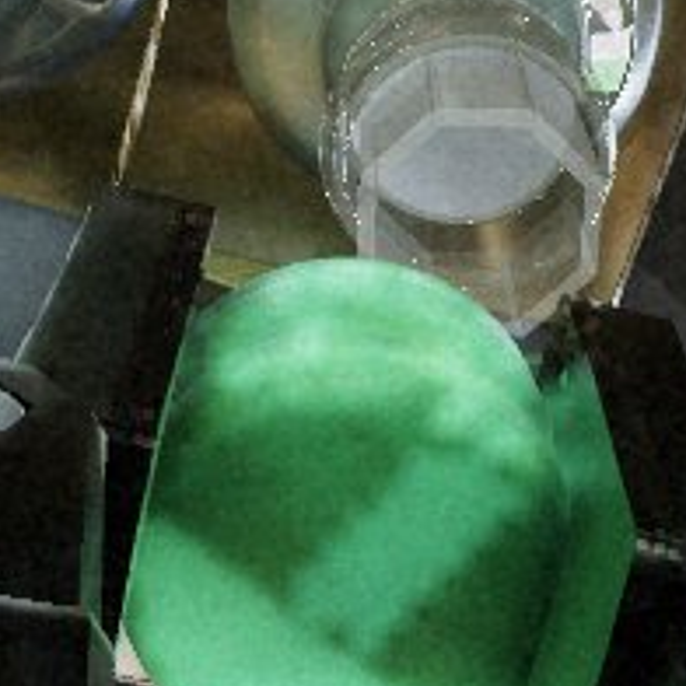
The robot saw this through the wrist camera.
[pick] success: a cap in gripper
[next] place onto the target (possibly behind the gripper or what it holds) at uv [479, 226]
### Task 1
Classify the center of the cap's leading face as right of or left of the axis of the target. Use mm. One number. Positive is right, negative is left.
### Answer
-10.3
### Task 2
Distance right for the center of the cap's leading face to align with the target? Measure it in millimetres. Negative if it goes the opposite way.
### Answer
10.3
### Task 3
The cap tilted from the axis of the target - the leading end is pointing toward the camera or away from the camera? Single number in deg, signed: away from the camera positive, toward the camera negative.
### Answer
4.0
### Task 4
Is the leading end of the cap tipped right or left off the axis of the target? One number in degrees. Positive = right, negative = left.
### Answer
-0.9
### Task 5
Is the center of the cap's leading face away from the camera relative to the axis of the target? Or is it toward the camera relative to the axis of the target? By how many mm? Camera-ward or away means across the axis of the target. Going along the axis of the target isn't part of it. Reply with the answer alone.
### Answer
Away, 1.2 mm
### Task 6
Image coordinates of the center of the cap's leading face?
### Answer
(345,447)
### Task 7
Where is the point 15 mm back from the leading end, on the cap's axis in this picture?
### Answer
(345,554)
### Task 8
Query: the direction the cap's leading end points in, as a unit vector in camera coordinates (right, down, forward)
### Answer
[-0.02, -0.33, 0.94]
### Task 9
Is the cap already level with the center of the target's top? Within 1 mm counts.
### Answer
No
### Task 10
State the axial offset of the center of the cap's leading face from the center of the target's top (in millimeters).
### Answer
34.2 mm
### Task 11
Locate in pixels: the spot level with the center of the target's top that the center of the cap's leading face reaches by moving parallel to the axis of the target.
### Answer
(349,249)
